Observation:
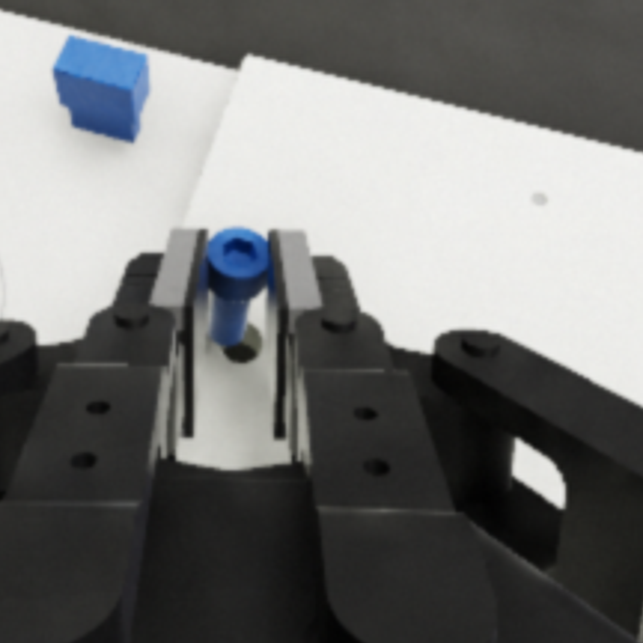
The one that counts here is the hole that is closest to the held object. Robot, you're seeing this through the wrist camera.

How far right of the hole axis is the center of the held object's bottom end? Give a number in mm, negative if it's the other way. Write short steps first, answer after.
Leading end at [225, 331], hole at [241, 341]
Gap along the axis ≈ 2.3 mm
Pushed straight in, it lands at [225, 335]
Its miss has a component of 16.1 px left
Scale that way ≈ 4.77 px/mm
Offset = 16.1 / 4.77 = 3.4 mm
So: -3.4
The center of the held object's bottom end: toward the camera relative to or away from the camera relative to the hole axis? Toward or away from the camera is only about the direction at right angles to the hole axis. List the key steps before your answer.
Leading end at [225, 331], hole at [241, 341]
Gap along the axis ≈ 2.3 mm
Pushed straight in, it lands at [225, 335]
Its miss has a component of 4.7 px away from the camera
Scale that way ≈ 4.56 px/mm
Offset = 4.7 / 4.56 = 1.0 mm
So: away
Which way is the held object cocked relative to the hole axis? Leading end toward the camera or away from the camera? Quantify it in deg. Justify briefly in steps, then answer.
Leading end at [225, 331]
20 mm back along its center line: [235, 273]
If it were straight, that would be at [228, 292]
The difference has a component of 20.9 px away from the camera
At about 4.86 px/mm, that's 20.9 / 4.86 = 4.3 mm
Its tail end leans asin(4.3 / 20) = 12° that way, so its leading end points toward the camera
So: toward, 12 deg
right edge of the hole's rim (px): [262, 343]
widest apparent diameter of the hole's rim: 42 px
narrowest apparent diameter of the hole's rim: 40 px
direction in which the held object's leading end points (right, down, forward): [-0.10, 0.70, 0.71]
